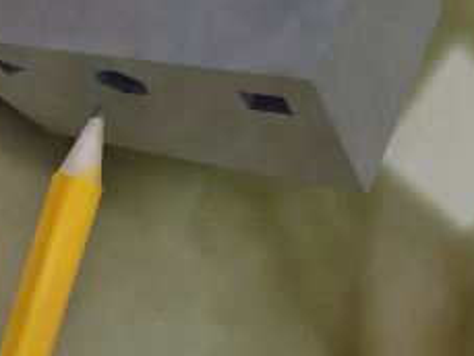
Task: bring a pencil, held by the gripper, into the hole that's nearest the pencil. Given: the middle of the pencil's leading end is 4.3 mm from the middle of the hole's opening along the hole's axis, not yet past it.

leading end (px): (101, 106)
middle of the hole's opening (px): (121, 82)
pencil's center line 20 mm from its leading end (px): (61, 236)
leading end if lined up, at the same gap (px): (111, 111)
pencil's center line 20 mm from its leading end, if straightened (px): (56, 235)
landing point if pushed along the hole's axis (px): (111, 77)
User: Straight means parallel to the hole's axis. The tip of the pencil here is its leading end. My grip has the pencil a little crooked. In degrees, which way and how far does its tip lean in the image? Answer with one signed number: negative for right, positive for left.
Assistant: 2°
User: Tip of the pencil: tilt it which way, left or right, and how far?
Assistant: 2° to the right
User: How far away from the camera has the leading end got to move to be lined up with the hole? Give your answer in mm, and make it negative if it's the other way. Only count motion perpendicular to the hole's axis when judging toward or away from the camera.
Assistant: 1
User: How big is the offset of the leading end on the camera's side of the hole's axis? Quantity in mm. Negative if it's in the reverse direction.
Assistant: 1
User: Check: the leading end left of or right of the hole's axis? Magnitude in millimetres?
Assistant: 2 mm left
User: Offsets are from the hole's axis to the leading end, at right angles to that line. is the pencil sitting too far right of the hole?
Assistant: no
